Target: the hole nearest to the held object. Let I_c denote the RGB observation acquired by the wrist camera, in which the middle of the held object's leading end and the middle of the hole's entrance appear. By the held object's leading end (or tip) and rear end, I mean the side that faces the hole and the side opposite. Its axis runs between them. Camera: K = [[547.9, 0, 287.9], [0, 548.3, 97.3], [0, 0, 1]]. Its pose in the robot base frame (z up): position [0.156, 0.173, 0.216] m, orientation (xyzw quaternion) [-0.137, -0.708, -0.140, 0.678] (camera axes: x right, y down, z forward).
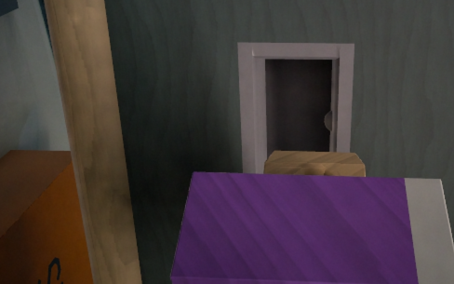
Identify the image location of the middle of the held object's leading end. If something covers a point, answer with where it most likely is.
x=312, y=208
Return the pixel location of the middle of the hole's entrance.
x=295, y=136
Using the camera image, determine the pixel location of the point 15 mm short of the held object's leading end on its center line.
x=311, y=275
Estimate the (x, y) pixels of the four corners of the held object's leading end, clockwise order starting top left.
x=270, y=147, x=358, y=150, x=346, y=257, x=276, y=255
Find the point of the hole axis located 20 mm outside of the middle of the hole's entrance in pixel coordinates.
x=292, y=176
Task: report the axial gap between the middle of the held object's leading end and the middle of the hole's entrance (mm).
28.7 mm
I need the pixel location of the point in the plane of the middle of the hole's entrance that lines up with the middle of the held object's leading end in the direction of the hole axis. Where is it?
x=313, y=145
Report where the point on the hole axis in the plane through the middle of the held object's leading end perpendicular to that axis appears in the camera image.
x=290, y=198
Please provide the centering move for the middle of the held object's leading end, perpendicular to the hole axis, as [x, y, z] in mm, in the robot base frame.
[0.0, -2.5, -4.7]
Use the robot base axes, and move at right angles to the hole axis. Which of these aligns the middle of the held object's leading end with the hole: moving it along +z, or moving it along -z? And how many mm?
-z, 4.7 mm
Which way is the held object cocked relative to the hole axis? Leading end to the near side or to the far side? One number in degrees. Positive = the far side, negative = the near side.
-21
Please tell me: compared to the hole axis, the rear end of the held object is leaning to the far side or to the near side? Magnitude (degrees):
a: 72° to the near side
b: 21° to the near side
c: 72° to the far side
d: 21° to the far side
d
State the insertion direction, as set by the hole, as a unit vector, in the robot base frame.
[-1.00, 0.00, 0.01]
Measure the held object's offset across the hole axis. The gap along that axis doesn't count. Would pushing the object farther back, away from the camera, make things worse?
Yes
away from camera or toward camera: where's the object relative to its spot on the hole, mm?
away from camera, 2.4 mm
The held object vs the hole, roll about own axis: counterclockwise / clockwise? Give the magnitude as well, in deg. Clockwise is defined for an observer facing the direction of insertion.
0°
